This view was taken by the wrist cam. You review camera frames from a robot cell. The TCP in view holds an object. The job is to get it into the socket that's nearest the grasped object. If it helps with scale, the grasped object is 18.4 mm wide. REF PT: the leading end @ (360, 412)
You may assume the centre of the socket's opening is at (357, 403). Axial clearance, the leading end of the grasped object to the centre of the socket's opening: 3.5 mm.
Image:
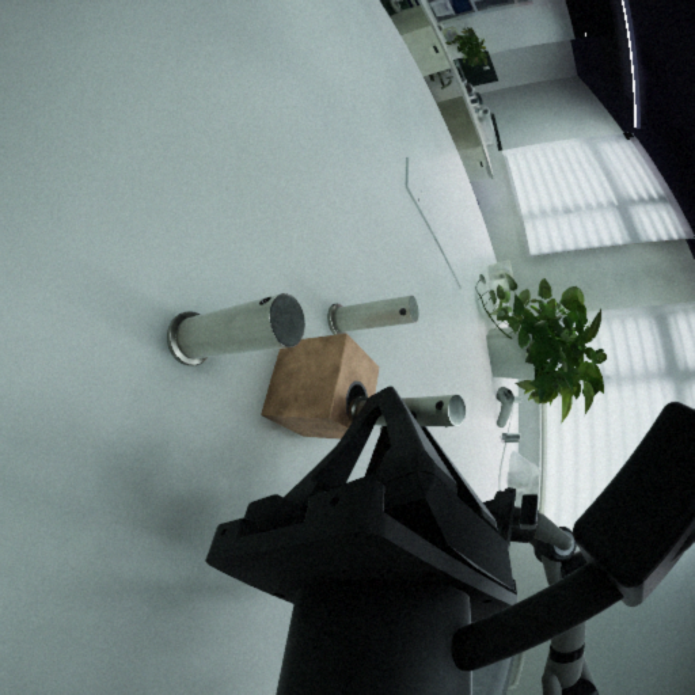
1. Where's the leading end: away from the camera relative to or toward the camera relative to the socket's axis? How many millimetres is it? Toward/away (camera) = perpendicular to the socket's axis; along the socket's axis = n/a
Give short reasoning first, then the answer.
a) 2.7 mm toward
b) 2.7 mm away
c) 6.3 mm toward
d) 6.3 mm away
Leading end at (360, 412), socket at (357, 403)
Gap along the axis ≈ 3.5 mm
Pushed straight in, it lands at (355, 412)
Its miss has a component of 2.4 px toward the camera
Scale that way ≈ 0.9 px/mm
Offset = 2.4 / 0.9 = 2.7 mm
Answer: a
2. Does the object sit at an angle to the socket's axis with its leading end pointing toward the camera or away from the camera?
away
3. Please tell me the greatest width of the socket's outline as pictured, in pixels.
38 px
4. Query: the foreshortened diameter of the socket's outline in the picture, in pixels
19 px
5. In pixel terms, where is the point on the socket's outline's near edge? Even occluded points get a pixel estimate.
(347, 403)
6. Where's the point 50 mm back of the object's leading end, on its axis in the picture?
(433, 411)
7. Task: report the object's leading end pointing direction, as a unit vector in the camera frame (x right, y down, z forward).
[-0.61, 0.15, 0.78]
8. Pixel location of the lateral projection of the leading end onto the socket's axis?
(363, 403)
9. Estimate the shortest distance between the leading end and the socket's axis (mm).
5.7 mm
